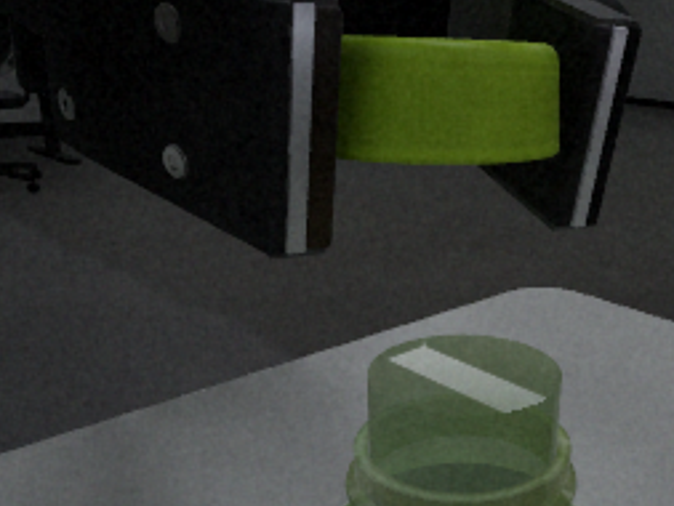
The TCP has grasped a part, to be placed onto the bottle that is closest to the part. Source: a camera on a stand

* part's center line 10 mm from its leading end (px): (432, 60)
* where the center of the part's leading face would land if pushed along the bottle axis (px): (430, 371)
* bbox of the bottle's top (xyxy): [367, 334, 562, 416]
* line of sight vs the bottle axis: 65°
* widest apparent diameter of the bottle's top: 195 px
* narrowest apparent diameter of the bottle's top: 82 px
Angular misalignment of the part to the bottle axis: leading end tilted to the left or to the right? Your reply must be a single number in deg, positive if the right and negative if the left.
2
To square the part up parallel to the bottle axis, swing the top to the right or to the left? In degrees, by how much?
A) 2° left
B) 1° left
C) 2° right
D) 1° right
C
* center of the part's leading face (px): (433, 148)
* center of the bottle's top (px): (466, 370)
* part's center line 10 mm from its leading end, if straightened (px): (434, 61)
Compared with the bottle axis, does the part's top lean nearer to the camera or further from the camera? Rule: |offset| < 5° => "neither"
neither
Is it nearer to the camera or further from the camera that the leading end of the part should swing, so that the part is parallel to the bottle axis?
further
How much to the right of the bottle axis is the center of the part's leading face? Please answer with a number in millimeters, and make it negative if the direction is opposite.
-5
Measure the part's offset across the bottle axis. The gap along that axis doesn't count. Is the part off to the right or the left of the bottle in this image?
The left
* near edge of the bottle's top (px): (467, 416)
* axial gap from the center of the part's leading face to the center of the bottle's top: 29 mm
